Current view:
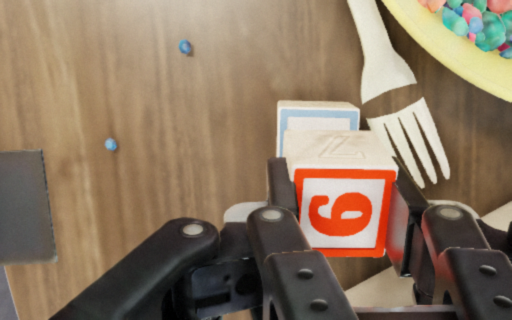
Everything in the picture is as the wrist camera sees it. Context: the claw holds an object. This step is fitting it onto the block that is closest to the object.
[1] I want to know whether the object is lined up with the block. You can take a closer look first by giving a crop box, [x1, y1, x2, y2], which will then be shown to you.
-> [220, 60, 430, 270]
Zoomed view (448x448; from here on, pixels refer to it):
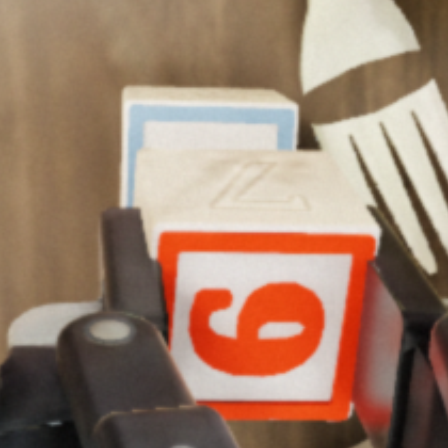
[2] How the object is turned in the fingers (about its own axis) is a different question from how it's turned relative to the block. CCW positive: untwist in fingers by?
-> +2°
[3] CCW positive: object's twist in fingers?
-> -2°
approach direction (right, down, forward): [0.03, -0.19, 0.98]
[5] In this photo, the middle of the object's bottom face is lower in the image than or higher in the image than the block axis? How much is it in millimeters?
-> 4.9 mm lower
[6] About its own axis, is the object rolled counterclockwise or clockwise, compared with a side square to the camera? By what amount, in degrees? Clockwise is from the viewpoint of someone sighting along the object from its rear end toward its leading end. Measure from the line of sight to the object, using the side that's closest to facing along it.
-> 22° clockwise
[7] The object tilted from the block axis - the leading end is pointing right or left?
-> left
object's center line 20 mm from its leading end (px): [246, 295]
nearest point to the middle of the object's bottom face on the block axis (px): [218, 206]
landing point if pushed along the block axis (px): [215, 217]
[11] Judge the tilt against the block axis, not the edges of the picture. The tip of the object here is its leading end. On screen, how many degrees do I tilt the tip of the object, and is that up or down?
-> 13°, down
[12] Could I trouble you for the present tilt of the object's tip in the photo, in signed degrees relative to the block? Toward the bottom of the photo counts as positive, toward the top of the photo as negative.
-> -13°
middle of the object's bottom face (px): [225, 236]
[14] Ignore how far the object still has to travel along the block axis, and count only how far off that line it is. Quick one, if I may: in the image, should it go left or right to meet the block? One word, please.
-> left
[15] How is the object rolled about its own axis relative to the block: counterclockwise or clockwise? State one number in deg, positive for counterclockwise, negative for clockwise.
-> -1
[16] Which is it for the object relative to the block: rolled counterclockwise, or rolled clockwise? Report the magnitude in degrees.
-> 1° clockwise
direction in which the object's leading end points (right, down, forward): [-0.03, -0.40, 0.92]
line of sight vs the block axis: 11°
